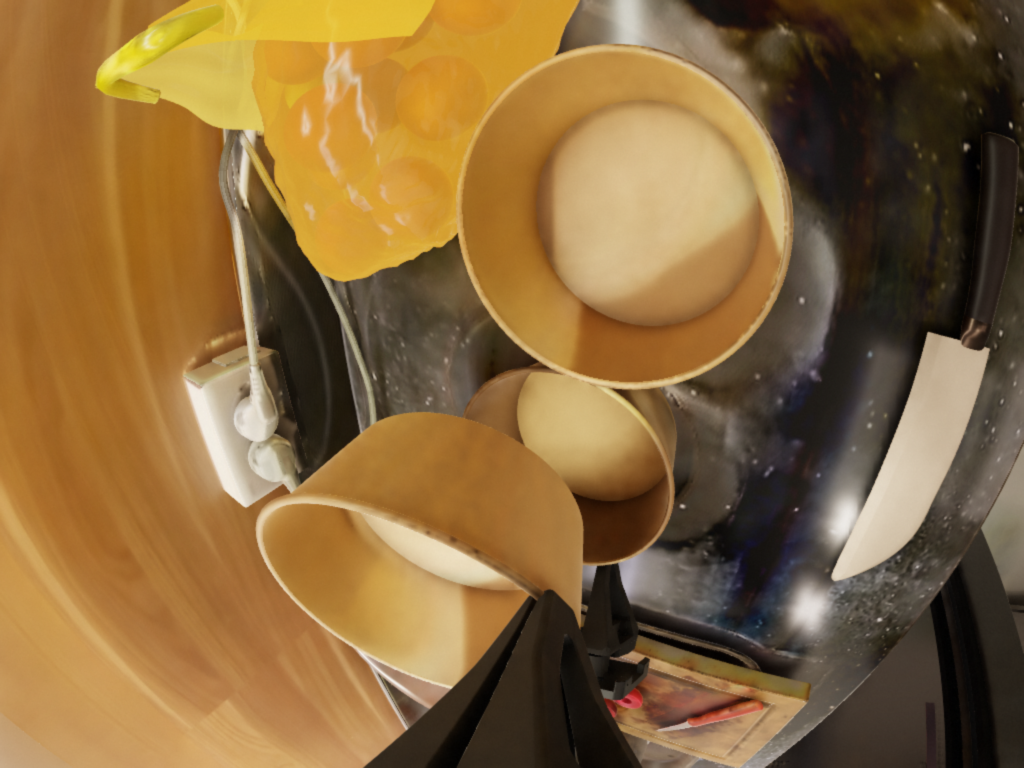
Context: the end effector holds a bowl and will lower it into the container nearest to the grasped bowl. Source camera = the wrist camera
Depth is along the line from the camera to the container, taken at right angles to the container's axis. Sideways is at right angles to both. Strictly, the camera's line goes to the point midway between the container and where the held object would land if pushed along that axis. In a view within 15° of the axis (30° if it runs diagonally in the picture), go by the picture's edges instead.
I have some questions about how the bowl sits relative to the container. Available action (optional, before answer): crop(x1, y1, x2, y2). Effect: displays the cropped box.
crop(210, 200, 730, 720)
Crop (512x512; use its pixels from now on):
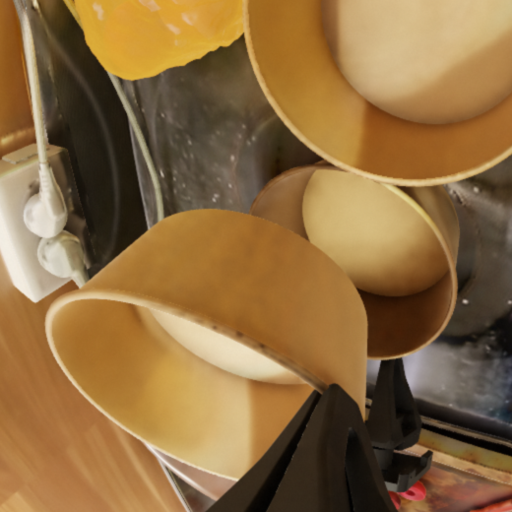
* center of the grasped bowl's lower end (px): (244, 309)
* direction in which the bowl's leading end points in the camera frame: [0.26, -0.51, 0.82]

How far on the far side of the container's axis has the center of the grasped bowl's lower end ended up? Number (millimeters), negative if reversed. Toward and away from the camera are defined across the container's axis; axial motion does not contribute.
-6

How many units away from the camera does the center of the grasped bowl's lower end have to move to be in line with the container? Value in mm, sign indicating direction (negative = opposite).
+6
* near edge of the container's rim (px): (406, 202)
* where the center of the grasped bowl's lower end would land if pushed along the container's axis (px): (311, 240)

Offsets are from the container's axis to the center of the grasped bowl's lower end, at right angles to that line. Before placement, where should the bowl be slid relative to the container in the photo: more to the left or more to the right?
It should be slid more to the right.

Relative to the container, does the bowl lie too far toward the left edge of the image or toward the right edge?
It lies too far toward the left edge.
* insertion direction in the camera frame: [0.49, -0.38, 0.78]

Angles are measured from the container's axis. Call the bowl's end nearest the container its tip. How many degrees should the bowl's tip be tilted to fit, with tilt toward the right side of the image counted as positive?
15°

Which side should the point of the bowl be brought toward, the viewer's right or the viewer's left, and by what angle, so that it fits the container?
The viewer's right, 15°
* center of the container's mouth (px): (340, 274)
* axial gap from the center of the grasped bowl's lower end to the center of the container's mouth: 70 mm
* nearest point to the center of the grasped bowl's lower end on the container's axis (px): (281, 350)
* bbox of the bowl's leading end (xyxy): [136, 208, 367, 380]
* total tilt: 15°
